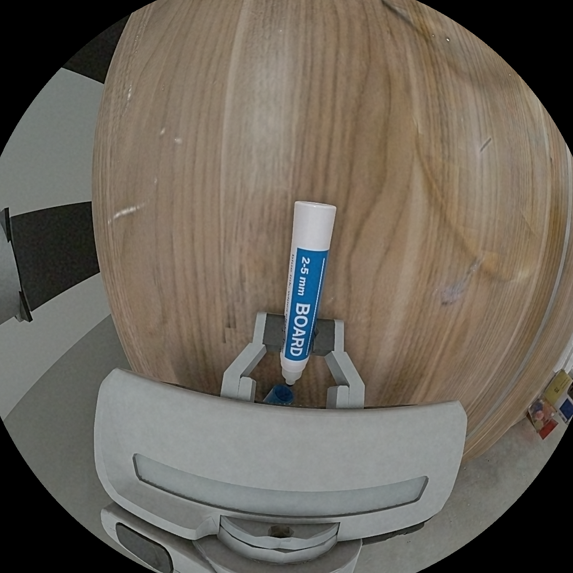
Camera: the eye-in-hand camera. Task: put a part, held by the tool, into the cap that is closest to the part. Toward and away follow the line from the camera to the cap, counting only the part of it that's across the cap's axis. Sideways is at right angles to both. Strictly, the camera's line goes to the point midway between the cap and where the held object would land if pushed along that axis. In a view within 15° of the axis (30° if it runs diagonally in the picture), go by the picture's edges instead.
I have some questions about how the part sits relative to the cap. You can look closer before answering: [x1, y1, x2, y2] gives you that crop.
[240, 350, 340, 450]
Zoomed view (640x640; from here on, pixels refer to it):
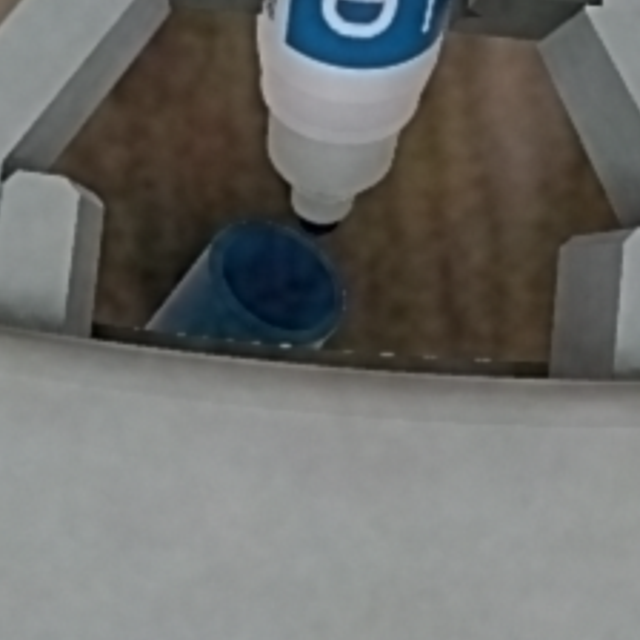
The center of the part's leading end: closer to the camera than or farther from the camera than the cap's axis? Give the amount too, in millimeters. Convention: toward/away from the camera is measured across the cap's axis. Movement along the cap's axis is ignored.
2 mm closer
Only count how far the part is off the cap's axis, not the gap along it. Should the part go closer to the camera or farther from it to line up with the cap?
Farther
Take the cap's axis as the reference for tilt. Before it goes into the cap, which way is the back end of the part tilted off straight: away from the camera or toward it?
The back end is tilted 14° toward the camera.
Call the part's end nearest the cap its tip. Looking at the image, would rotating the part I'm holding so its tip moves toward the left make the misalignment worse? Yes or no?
No
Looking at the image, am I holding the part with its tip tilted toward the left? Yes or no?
No
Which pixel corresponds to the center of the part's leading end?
[315, 235]
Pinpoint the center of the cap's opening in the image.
[279, 279]
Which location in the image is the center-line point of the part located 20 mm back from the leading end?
[335, 114]
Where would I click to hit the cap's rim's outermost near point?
[250, 313]
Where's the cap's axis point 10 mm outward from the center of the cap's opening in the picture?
[320, 229]
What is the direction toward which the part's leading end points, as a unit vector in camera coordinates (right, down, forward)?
[-0.09, 0.90, 0.43]
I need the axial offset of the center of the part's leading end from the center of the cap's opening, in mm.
11
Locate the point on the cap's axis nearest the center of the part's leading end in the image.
[322, 226]
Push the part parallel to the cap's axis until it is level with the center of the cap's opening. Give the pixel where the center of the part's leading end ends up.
[271, 288]
